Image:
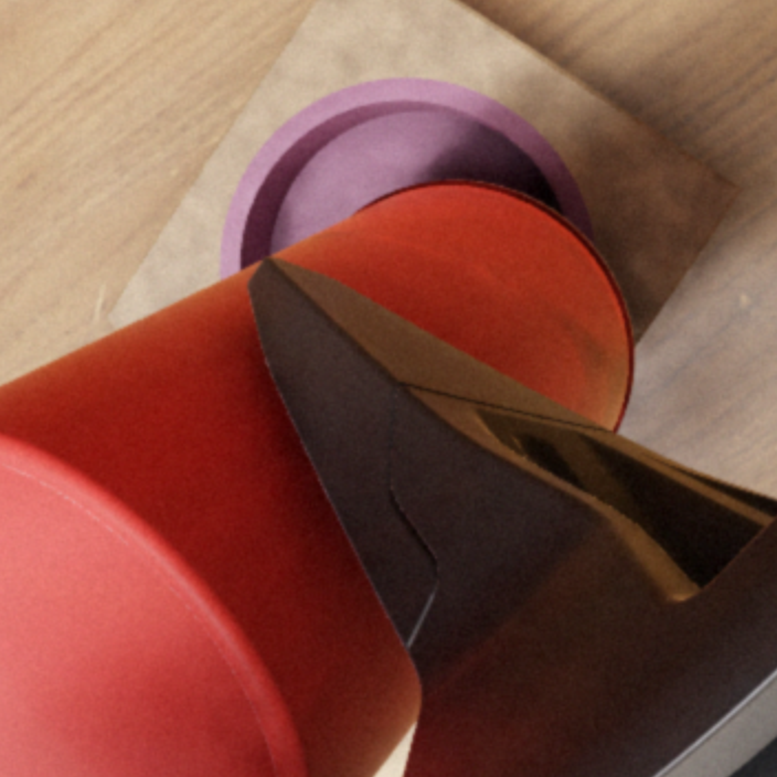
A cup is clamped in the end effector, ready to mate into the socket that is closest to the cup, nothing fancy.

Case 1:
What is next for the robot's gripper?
Swing the cup's rear end 6° to the right and 6° toward the top of the picture, pivoting on its leading end. Shift the cup 1.63 cm to the left and 1.67 cm toward the top of the picture. Then slide it straight in.
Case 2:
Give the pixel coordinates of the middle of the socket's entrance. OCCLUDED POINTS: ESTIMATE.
(400, 271)
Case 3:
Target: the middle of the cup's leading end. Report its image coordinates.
(459, 352)
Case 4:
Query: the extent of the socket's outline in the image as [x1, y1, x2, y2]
[240, 101, 572, 439]
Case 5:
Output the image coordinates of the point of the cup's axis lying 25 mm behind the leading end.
(424, 384)
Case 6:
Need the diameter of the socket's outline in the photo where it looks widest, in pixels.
340
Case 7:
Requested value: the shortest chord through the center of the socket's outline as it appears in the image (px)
331
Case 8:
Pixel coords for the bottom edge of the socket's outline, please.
(400, 439)
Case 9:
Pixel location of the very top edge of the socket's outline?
(401, 100)
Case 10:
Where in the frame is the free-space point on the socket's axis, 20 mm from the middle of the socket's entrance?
(379, 275)
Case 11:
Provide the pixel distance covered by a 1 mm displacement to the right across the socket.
4.2
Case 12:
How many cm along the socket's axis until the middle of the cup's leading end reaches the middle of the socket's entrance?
Hard to tell from nearly end-on: roughly 0.20 to 2.50 cm. A side view would help.
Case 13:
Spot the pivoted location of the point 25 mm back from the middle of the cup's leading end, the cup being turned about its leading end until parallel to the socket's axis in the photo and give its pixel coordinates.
(438, 370)
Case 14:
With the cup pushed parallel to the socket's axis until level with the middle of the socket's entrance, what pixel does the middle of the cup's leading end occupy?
(469, 344)
